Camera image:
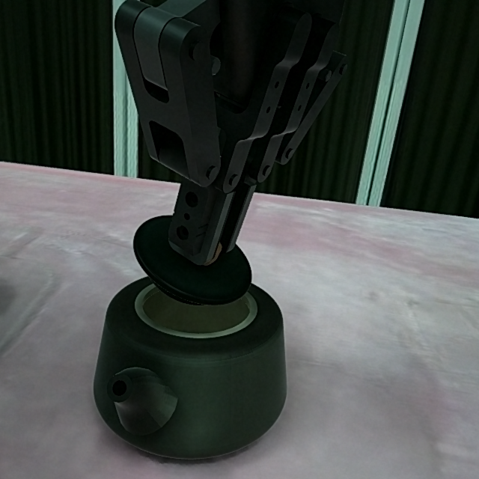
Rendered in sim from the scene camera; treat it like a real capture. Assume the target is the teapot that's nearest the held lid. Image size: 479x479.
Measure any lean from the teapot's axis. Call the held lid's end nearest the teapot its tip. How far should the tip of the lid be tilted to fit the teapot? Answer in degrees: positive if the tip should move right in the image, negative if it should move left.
+19°
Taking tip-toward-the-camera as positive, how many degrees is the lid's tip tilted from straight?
-14 degrees
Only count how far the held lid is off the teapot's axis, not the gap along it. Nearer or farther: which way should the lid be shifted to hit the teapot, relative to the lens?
Nearer
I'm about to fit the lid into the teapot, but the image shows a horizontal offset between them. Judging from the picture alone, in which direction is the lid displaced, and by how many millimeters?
Left, 6 mm.
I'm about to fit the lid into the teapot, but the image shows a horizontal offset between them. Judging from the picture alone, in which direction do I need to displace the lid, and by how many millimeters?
Right, 6 mm.
